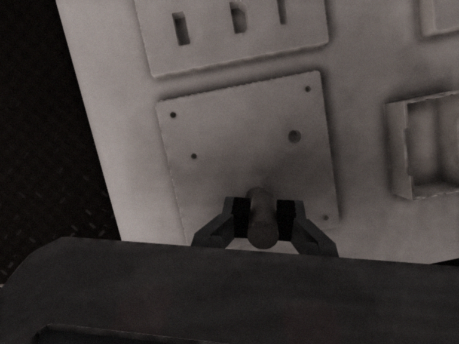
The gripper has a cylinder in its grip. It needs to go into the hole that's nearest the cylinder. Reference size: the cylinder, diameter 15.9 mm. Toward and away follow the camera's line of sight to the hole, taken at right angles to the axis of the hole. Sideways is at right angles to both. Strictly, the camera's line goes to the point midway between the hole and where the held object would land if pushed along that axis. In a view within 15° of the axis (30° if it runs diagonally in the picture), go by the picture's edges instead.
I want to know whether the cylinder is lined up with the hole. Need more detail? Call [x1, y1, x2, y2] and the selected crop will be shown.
[210, 140, 310, 240]
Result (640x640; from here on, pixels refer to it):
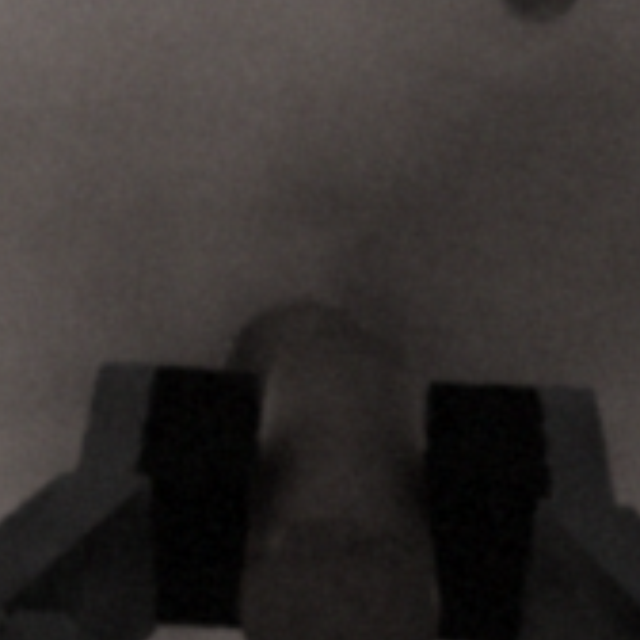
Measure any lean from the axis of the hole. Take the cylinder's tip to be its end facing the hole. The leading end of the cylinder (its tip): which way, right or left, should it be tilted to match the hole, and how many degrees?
Left, 11°
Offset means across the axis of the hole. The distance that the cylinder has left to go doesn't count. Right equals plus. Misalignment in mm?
3 mm
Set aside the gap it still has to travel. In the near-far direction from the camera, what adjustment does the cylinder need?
Move it nearer the camera.
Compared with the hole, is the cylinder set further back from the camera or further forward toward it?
Further back
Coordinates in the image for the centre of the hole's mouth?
[304, 375]
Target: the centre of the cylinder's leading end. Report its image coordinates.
[341, 393]
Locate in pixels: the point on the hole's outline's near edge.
[266, 308]
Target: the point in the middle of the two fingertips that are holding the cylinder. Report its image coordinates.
[341, 420]
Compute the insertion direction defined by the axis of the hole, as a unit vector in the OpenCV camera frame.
[-0.04, -0.16, 0.99]
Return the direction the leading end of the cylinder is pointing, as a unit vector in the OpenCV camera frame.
[0.12, -0.25, 0.96]
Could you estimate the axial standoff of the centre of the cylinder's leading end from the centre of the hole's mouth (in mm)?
5 mm
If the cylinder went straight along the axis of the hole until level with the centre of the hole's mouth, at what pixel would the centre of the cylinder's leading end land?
[333, 379]
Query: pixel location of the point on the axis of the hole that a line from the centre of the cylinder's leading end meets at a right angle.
[311, 388]
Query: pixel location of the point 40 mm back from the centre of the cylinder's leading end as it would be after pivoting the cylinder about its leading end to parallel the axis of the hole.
[417, 520]
